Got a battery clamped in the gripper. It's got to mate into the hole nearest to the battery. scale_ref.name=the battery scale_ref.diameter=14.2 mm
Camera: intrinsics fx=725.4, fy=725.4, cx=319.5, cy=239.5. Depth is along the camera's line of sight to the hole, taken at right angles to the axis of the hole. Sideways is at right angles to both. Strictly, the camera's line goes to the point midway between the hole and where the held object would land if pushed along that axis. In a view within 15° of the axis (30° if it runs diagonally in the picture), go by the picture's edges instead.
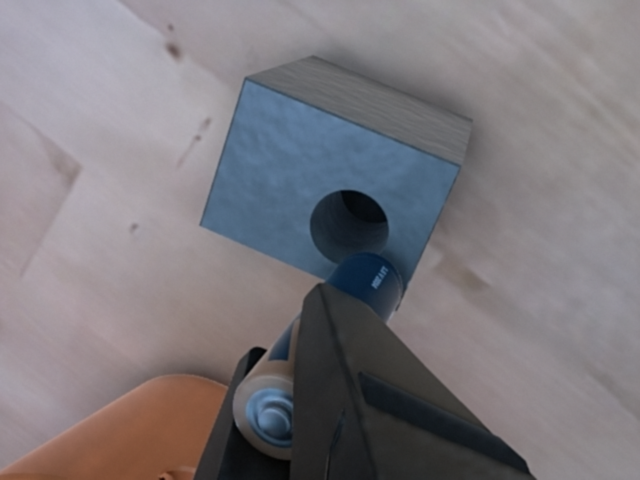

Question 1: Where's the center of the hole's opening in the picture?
(348, 228)
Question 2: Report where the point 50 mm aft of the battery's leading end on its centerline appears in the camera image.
(274, 422)
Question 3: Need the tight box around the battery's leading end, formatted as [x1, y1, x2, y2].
[334, 250, 403, 316]
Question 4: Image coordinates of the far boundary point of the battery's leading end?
(353, 310)
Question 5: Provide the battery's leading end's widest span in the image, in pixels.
71 px
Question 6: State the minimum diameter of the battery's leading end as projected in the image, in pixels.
62 px
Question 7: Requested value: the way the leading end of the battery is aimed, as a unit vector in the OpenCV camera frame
[0.32, -0.33, 0.89]
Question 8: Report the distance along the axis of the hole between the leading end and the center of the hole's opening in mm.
1.3 mm
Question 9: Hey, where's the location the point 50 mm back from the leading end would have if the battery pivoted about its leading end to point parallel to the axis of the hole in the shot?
(305, 418)
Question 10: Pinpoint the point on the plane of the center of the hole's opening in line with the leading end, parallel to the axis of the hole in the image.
(369, 281)
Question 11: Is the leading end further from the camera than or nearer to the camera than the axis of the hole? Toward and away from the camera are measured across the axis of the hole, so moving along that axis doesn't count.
further
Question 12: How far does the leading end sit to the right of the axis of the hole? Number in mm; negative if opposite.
8.7
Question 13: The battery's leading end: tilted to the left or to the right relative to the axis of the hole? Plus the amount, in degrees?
right, 4°
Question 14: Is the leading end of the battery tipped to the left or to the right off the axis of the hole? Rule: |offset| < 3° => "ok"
right
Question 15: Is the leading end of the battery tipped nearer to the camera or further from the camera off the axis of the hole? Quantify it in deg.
nearer, 4°
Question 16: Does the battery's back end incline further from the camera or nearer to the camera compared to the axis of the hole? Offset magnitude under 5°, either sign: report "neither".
neither
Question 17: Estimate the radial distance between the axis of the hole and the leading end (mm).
11.7 mm
